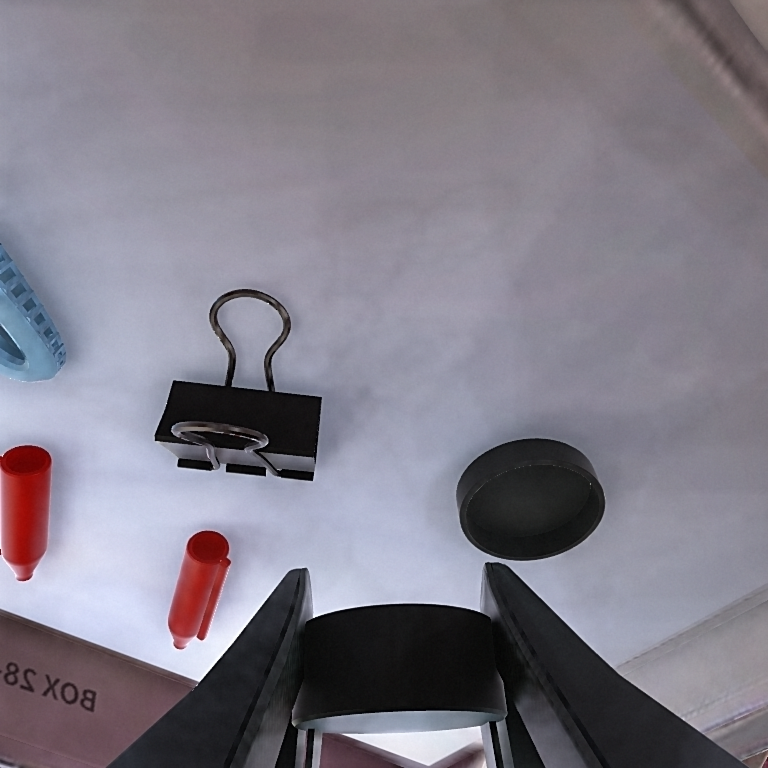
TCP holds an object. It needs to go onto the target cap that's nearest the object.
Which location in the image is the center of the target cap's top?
(532, 515)
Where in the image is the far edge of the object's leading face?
(410, 649)
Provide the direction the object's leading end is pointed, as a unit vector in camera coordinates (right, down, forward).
[-0.03, -0.81, 0.59]
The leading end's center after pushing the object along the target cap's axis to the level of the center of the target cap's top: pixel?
(393, 484)
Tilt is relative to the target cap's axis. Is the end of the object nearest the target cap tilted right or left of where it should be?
right
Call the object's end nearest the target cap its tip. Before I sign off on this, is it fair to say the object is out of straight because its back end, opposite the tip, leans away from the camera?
Yes
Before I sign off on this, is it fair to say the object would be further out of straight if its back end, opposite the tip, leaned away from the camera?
Yes
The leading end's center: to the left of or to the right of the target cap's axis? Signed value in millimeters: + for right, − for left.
-27.8
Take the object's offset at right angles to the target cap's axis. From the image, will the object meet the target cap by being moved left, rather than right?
No
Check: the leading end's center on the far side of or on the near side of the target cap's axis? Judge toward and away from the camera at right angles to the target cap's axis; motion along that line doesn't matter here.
Near side
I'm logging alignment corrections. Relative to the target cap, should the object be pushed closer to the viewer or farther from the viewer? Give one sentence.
It should be pushed farther from the viewer.
